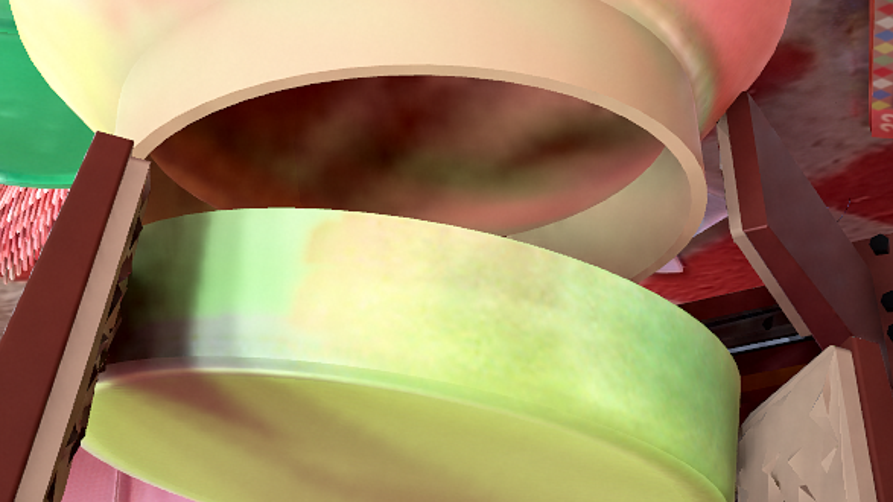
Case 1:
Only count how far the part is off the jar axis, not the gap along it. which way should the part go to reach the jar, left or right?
right
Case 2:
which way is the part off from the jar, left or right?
left
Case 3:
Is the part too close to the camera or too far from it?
Too far
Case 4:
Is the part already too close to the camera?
No
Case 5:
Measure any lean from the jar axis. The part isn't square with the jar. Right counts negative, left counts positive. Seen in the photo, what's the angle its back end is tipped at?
10.3°
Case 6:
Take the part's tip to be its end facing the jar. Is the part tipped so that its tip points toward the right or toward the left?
Its tip points toward the right.
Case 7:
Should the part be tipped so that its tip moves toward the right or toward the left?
Its tip should move toward the left.
